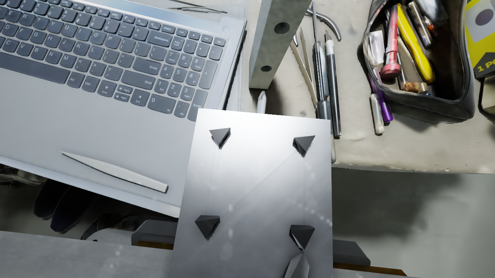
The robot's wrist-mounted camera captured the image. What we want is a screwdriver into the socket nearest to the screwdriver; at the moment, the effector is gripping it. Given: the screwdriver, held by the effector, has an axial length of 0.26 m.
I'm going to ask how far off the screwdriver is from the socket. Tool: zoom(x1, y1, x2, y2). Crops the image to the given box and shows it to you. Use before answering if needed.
zoom(210, 60, 310, 160)
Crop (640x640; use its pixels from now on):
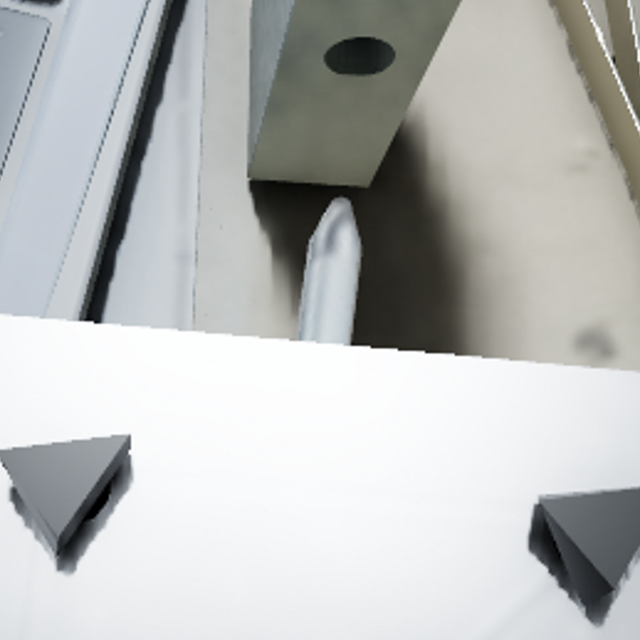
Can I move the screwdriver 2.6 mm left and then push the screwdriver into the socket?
Not yet. That move goes the wrong way. Swing the screwdriver's tail end 6° right and 15° to the far side, pivoting on its leading end. Shift the screwdriver 2.6 mm right. Then push it straight in.
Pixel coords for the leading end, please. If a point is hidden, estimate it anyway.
(341, 198)
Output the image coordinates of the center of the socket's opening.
(359, 57)
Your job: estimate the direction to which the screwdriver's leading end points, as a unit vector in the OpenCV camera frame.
[0.14, -0.90, 0.40]
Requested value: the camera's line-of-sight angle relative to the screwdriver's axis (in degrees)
51
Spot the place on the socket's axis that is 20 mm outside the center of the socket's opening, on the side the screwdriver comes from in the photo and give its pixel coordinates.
(359, 180)
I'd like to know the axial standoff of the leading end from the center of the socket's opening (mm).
23.0
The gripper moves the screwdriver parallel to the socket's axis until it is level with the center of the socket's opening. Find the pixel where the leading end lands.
(342, 56)
